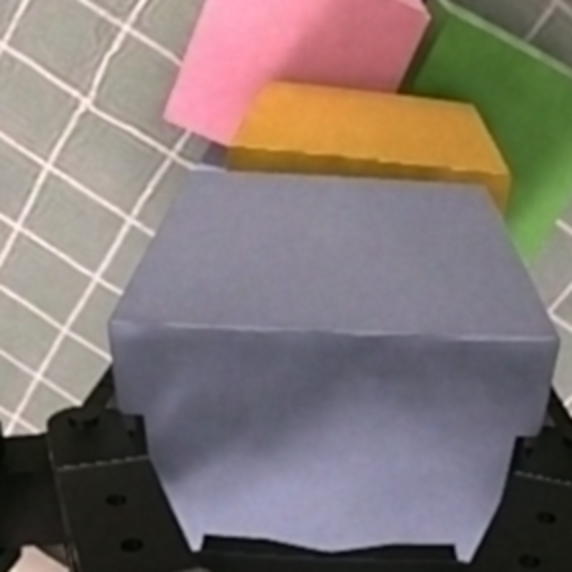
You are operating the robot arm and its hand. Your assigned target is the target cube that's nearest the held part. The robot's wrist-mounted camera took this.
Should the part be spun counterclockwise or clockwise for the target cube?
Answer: Clockwise

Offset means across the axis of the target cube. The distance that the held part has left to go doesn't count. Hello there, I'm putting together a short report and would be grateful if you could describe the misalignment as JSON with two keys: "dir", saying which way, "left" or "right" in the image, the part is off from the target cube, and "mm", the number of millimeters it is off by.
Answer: {"dir": "left", "mm": 5.4}
